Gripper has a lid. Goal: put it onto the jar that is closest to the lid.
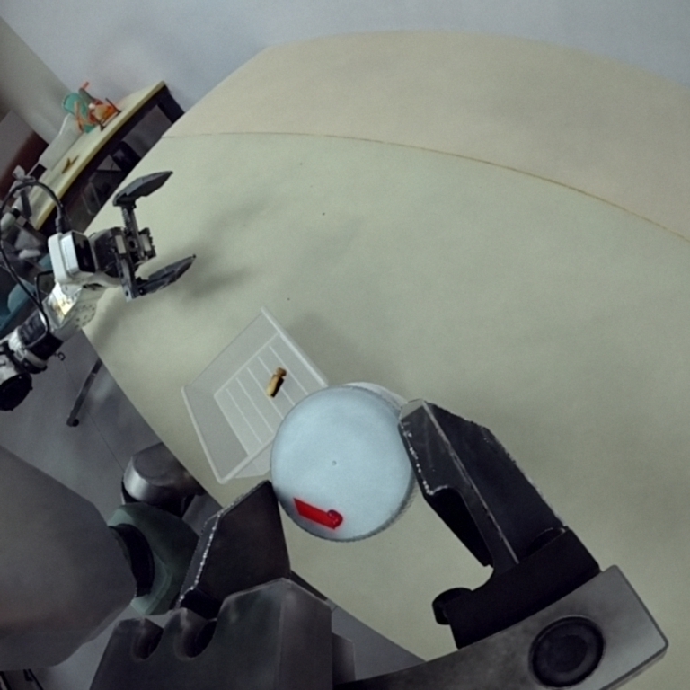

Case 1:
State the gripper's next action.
Tilt the lid's tail end 3° toward the top of the picture and 5° toward the viewer, pivoting on its leading end. Move the lid 9.6 mm toward the top of the picture and 6.0 mm away from the viewer. Then slide it straight on.
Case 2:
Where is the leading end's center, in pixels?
x=346, y=463
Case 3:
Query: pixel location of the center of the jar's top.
x=353, y=437
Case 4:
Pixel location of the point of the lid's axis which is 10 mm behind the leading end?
x=333, y=463
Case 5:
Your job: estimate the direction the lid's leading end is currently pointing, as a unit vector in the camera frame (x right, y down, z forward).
[0.41, 0.32, 0.86]
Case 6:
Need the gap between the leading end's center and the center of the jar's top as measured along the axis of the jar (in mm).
17.0 mm
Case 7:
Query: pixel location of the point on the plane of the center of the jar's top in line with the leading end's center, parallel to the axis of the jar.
x=361, y=465
